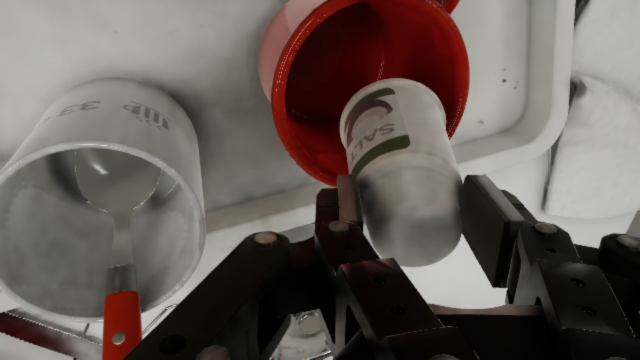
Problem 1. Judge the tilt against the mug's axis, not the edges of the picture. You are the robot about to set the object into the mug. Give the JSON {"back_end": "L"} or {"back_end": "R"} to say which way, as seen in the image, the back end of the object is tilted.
{"back_end": "L"}
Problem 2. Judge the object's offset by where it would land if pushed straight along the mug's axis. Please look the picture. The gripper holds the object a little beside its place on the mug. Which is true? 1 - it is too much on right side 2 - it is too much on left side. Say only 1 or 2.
1
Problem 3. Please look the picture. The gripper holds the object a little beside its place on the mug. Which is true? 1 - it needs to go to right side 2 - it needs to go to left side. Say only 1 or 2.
2
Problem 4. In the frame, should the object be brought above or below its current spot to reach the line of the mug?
Above
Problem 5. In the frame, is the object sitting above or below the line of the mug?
Below
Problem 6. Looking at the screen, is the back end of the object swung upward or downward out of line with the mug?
downward
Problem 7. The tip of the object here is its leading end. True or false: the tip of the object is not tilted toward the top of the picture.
False
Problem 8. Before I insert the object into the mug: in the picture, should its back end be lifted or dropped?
Lifted
